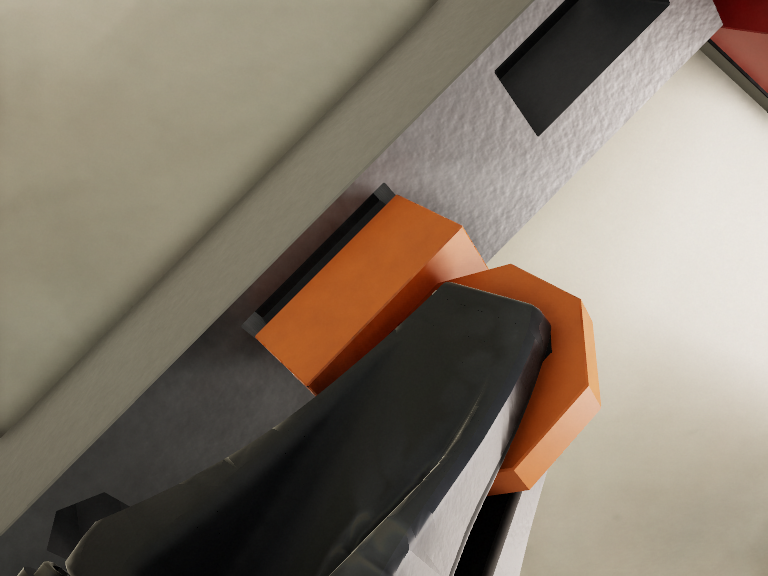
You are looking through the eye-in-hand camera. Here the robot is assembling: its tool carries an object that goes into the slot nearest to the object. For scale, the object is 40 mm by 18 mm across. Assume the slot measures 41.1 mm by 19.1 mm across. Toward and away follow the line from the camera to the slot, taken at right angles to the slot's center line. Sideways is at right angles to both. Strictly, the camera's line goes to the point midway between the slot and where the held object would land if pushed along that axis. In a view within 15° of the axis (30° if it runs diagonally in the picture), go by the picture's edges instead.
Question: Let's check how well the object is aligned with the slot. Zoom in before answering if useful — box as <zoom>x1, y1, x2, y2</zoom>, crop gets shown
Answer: <zoom>200, 80, 650, 530</zoom>
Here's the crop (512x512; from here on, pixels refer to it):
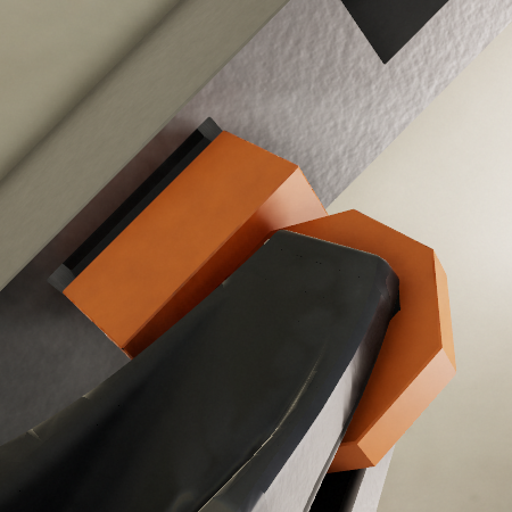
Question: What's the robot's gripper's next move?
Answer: Swing the object's tail end 7° left and 6° to the near side, pivoting on its leading end. Roll it 5° counterclockwise, as seen from its tail end. Then slide it straight in.
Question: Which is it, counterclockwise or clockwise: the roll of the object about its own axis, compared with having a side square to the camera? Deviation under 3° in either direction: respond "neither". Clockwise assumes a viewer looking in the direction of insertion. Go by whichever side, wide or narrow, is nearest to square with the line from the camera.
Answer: Clockwise
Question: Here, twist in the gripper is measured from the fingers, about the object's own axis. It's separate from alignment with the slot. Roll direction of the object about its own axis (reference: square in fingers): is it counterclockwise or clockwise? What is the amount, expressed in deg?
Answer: 0°
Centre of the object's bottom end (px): [170, 239]
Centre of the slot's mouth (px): [160, 229]
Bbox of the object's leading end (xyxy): [61, 128, 267, 347]
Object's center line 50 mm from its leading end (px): [360, 374]
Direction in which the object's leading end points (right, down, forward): [-0.55, -0.36, 0.75]
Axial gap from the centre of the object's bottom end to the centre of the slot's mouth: 4.6 mm
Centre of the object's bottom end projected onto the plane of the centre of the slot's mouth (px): [160, 230]
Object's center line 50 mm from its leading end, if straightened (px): [310, 387]
